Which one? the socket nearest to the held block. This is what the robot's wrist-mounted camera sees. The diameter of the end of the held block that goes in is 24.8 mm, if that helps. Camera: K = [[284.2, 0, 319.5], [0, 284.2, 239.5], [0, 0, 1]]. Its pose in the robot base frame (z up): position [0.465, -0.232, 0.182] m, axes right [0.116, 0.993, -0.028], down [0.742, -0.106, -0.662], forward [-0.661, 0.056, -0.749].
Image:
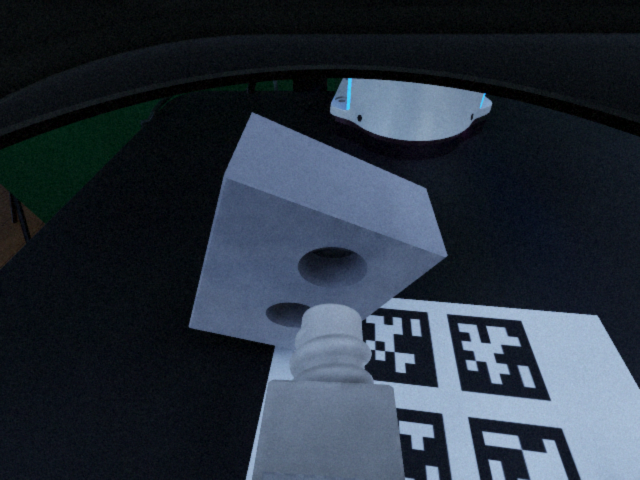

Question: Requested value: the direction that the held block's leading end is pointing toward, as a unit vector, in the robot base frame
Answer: [-0.98, 0.16, -0.08]

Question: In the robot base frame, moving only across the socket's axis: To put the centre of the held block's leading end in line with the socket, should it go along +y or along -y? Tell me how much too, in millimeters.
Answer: 0 mm

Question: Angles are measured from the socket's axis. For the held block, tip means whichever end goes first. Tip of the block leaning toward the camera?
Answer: No

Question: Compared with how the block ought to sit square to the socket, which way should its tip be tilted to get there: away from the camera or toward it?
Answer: Toward it

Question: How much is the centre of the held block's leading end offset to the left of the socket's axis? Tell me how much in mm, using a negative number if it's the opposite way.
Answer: 0

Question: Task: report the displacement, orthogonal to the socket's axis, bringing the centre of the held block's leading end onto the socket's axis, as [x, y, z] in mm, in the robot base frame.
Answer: [0.0, -0.1, 0.8]

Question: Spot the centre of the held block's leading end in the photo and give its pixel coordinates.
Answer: (331, 319)

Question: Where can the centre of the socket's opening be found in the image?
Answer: (332, 269)

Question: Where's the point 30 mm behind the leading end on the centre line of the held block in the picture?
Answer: (329, 421)

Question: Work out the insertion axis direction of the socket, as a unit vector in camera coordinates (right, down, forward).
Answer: [0.05, -0.75, 0.66]

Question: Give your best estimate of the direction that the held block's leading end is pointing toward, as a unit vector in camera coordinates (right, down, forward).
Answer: [0.05, -0.70, 0.72]

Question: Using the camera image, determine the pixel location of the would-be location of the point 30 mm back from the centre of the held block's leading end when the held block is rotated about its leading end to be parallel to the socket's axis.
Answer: (329, 423)

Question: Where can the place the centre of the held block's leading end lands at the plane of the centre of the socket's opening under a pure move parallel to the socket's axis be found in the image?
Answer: (332, 270)
